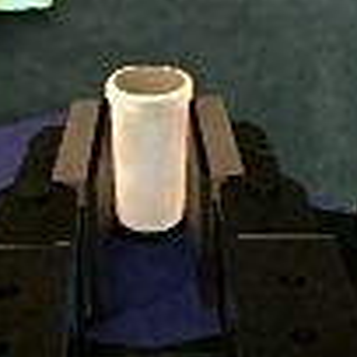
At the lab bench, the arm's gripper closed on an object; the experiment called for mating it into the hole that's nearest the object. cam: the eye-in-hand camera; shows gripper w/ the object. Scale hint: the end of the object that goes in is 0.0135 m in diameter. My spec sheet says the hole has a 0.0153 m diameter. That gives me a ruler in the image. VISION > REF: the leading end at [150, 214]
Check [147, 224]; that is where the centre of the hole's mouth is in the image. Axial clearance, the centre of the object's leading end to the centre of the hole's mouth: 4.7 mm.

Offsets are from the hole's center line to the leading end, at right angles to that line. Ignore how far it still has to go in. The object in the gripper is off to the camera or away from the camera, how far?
To the camera, 5 mm.
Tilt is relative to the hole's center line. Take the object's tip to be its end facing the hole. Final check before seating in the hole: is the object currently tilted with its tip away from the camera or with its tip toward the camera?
It is tilted with its tip 8° away from the camera.
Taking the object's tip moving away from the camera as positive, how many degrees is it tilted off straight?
8°
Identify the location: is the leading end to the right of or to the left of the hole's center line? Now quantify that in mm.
0 mm
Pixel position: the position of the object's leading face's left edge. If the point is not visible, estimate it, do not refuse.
[116, 214]
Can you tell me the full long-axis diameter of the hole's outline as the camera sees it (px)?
78
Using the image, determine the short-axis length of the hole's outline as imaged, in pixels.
35
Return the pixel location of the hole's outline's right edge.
[187, 223]
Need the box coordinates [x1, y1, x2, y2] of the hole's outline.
[108, 207, 186, 243]
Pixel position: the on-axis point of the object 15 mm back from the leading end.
[149, 143]
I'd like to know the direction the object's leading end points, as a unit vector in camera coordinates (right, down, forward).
[-0.01, 0.95, 0.32]
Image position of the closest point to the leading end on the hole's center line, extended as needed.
[147, 202]
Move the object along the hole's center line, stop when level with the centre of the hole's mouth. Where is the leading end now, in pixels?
[150, 237]
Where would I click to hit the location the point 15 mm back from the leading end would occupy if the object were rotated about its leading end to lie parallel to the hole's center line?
[148, 138]
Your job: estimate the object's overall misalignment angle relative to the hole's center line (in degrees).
8
